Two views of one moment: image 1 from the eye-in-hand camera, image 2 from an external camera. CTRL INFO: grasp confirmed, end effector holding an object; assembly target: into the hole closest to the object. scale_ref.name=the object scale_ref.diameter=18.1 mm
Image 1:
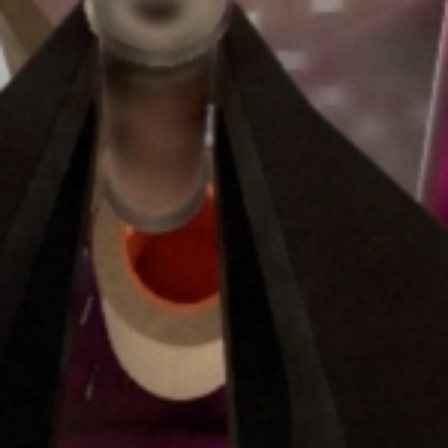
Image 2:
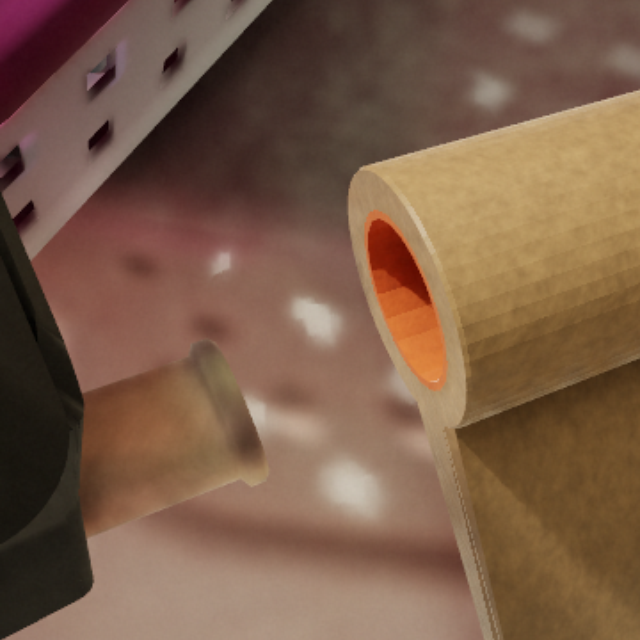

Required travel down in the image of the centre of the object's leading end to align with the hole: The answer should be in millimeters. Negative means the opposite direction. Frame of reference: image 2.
-5.8
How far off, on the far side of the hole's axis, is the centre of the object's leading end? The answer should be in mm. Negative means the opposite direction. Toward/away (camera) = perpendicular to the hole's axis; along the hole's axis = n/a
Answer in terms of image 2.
-0.4
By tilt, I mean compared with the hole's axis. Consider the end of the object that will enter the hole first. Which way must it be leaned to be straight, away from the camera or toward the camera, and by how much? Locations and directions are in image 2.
Away from the camera, 3.5°
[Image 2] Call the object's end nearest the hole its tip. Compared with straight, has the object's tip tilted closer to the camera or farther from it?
Closer to the camera.
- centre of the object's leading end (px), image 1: (155, 175)
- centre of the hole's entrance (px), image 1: (183, 236)
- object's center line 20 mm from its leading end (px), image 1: (156, 118)
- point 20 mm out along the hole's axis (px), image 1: (185, 199)
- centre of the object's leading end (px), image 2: (241, 408)
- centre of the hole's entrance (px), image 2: (404, 302)
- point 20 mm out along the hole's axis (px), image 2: (250, 353)
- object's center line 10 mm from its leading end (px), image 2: (156, 439)
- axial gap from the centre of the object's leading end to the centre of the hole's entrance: 23.4 mm
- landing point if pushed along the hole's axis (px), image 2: (421, 345)
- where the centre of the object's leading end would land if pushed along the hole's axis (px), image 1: (156, 221)
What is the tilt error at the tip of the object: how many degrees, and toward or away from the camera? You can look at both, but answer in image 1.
3.5° toward the camera
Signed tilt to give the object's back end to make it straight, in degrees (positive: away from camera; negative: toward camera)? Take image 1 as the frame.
-3.5°
